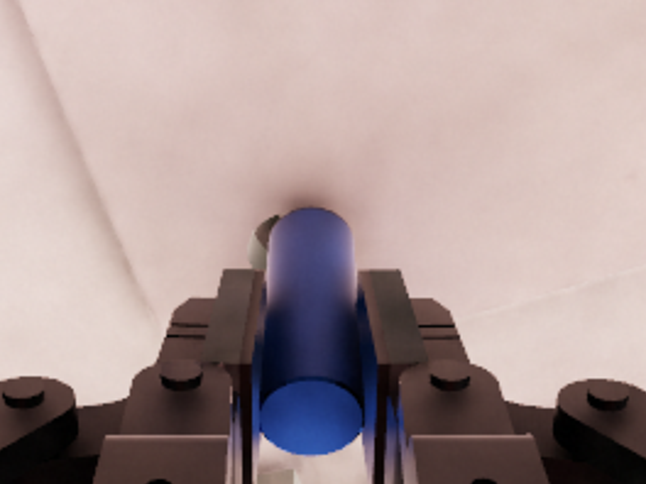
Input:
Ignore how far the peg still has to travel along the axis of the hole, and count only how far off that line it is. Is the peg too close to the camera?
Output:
Yes.
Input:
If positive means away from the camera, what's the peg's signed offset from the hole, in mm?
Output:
-3.7 mm
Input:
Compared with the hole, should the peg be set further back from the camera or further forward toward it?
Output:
Further back
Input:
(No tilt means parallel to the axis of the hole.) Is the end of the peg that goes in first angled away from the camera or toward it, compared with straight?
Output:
toward
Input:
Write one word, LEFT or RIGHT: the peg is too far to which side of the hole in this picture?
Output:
RIGHT
